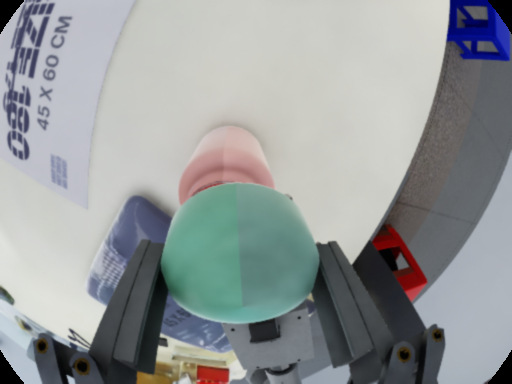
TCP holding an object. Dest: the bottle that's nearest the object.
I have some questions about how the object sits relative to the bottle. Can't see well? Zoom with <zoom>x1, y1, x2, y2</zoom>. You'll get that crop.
<zoom>140, 100, 410, 370</zoom>
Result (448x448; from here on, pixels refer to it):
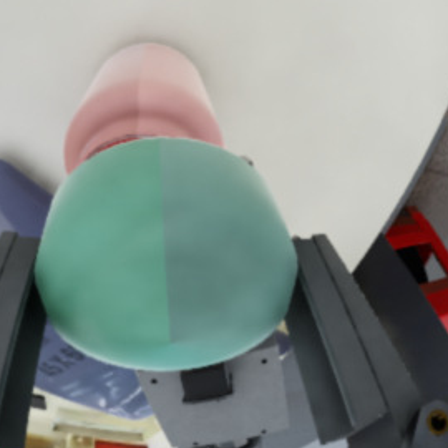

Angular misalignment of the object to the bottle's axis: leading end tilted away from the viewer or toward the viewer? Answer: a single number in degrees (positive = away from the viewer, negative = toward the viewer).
0

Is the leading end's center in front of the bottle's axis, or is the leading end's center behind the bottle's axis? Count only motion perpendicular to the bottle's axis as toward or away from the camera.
in front

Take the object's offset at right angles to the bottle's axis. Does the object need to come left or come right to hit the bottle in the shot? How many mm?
Left, 8 mm

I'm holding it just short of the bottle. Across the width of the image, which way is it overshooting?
To the right.

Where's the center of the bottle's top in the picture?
(141, 190)

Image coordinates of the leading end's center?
(164, 232)

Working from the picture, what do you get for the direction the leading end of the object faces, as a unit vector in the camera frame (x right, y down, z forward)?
[-0.10, -0.49, 0.87]

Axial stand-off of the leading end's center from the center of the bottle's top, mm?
33 mm

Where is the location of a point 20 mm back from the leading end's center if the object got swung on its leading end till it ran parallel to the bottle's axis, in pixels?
(166, 279)

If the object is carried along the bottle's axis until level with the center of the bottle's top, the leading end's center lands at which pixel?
(162, 177)
